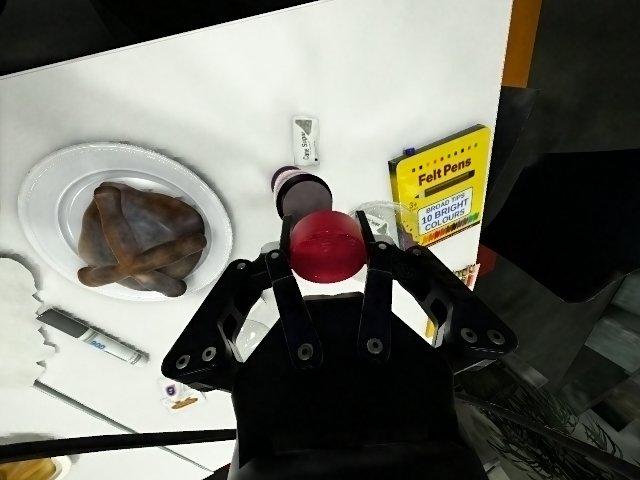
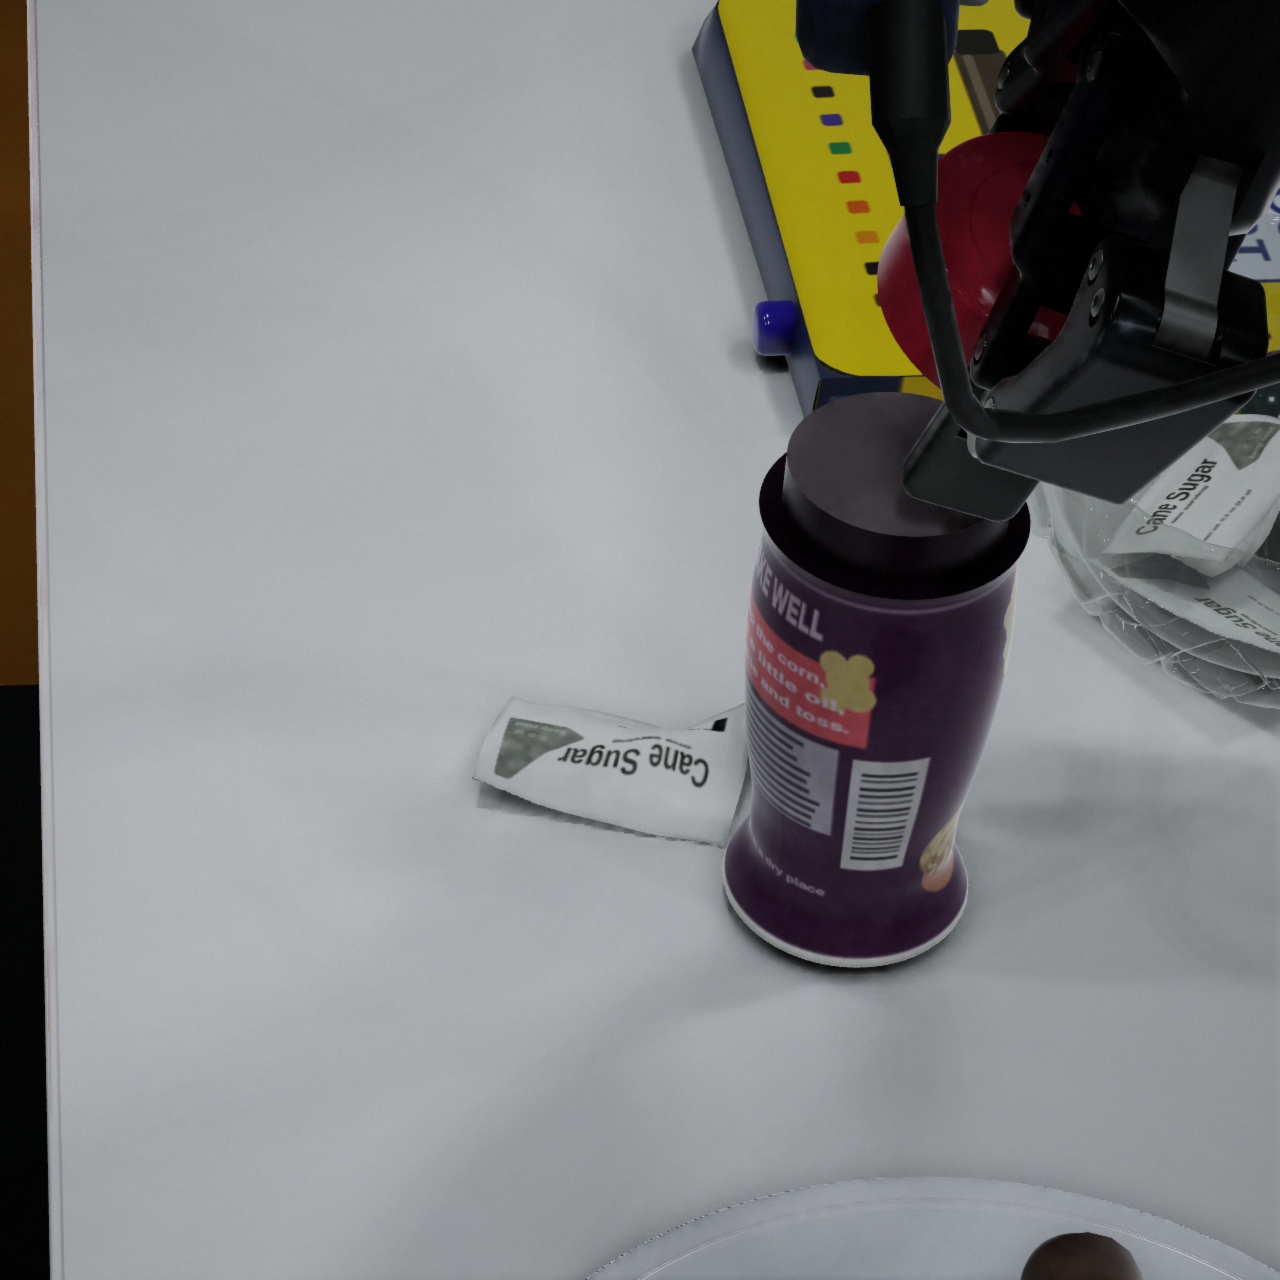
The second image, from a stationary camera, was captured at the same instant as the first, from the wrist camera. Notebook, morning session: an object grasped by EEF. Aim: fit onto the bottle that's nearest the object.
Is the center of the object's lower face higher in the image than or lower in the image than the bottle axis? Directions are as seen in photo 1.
Lower

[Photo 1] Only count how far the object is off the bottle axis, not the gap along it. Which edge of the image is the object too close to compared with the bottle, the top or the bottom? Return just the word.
bottom

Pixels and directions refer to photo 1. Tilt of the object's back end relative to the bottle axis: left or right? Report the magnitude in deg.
12° left

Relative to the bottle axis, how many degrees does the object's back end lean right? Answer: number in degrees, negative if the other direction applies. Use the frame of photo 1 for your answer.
-12

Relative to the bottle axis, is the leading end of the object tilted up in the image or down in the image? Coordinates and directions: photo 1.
Up

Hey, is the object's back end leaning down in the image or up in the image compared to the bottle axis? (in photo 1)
Down

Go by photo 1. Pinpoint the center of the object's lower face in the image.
[325, 239]

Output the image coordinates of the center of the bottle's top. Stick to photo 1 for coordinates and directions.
[308, 207]

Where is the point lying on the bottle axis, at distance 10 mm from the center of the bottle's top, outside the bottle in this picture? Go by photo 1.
[311, 210]

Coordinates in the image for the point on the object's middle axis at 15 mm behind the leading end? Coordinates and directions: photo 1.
[327, 254]

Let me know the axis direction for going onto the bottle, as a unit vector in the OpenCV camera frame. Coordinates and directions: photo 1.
[-0.27, -0.41, 0.87]

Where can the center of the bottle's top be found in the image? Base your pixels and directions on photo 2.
[901, 462]

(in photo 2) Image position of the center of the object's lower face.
[1005, 312]

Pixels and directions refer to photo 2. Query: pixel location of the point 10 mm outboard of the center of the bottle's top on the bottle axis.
[907, 419]

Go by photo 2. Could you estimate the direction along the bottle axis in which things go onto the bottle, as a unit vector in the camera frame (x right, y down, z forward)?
[-0.07, 0.75, 0.66]

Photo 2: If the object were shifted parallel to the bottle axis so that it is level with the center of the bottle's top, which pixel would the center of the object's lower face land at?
[983, 459]

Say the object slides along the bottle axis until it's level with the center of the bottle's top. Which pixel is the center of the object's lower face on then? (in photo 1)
[314, 223]

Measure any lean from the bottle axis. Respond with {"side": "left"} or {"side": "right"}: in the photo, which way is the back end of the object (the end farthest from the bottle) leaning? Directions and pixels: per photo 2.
{"side": "right"}

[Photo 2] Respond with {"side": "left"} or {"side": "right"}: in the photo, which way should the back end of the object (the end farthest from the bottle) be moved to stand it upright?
{"side": "left"}
